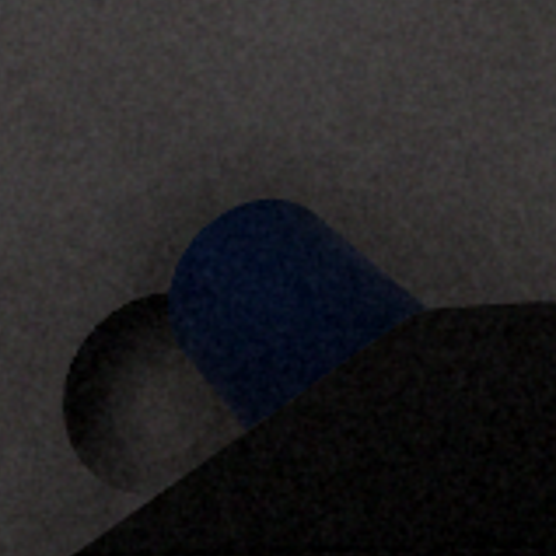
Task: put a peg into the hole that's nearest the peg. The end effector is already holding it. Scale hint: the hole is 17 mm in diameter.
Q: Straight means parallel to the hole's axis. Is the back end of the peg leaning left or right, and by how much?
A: Right, 7°
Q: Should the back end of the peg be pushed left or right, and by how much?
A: Left, 7°
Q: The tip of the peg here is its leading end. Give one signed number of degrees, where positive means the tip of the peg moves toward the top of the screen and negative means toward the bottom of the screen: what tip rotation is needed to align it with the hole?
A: -11
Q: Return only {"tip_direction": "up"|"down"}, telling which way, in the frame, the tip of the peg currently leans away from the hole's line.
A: {"tip_direction": "up"}
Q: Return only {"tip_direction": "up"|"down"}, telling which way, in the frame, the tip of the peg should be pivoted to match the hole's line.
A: {"tip_direction": "down"}
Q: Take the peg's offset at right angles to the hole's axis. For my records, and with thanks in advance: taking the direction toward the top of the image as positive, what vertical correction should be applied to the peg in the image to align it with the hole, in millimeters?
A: -9.6 mm
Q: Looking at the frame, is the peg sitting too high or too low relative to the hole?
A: Too high
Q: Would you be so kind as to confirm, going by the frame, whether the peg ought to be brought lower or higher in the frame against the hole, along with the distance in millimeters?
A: Lower, 9.6 mm
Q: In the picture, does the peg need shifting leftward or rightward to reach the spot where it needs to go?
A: It needs shifting leftward.
